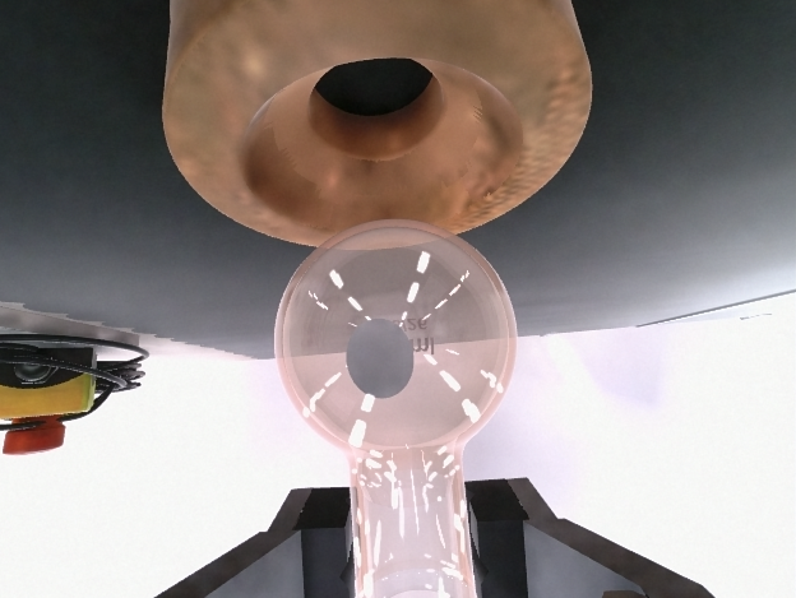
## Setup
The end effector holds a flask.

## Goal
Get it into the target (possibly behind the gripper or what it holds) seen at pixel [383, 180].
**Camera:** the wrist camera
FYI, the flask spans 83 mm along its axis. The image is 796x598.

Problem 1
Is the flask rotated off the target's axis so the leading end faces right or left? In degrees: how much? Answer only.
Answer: right, 1°

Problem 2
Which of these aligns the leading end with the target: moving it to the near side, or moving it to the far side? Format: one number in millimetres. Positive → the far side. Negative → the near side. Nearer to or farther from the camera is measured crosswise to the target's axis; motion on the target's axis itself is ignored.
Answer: -7.7

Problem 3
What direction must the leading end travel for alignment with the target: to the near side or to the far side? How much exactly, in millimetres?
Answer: near side, 7.7 mm

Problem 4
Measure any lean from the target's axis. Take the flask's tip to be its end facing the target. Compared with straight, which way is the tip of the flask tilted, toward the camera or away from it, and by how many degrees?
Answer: Toward the camera, 7°

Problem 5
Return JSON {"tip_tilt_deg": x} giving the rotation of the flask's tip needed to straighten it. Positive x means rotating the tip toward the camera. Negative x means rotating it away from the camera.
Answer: {"tip_tilt_deg": -7}
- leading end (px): (386, 225)
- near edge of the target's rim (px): (372, 61)
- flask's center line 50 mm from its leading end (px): (404, 454)
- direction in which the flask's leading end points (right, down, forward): [-0.08, -0.99, 0.13]
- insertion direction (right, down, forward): [-0.09, -0.96, 0.26]
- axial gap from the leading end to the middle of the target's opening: 6.7 mm
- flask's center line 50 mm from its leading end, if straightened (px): (408, 462)
